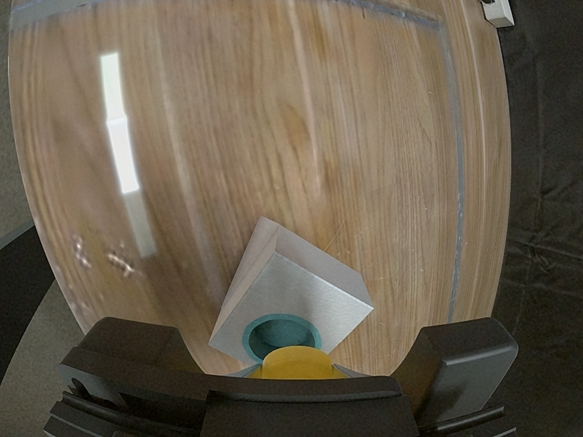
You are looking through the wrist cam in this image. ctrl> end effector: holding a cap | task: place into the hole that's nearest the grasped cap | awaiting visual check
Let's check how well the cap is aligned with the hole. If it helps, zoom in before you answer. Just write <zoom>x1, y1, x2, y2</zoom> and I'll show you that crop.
<zoom>200, 267, 370, 437</zoom>
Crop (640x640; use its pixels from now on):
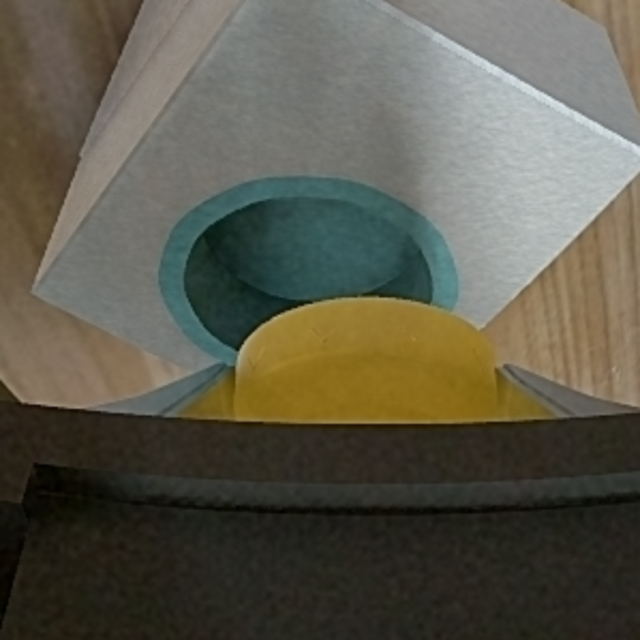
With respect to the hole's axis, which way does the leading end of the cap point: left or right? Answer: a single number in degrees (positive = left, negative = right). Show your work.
Leading end at (366, 373)
10 mm back along its center line: (366, 426)
If it were straight, that would be at (366, 422)
The difference has a component of 0.5 px right
At about 6.75 px/mm, that's 0.5 / 6.75 = 0.1 mm
Its rear end leans asin(0.1 / 10) = 1° that way, so its leading end points left
=> 1
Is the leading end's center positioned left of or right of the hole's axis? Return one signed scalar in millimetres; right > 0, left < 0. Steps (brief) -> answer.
Leading end at (366, 373), hole at (307, 290)
Gap along the axis ≈ 18.7 mm
Pushed straight in, it lands at (367, 293)
Its miss has a component of 59.4 px right
Scale that way ≈ 5.94 px/mm
Offset = 59.4 / 5.94 = 10.0 mm
=> 10.0
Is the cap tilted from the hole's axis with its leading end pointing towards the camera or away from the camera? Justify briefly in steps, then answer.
Leading end at (366, 373)
10 mm back along its center line: (366, 426)
If it were straight, that would be at (366, 422)
The difference has a component of 4.7 px away from the camera
At about 3.97 px/mm, that's 4.7 / 3.97 = 1.2 mm
Its rear end leans asin(1.2 / 10) = 7° that way, so its leading end points towards the camera
=> Towards
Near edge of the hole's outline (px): (308, 196)
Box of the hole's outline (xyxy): [183, 197, 433, 369]
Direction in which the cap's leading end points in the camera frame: [0.01, -0.43, 0.90]
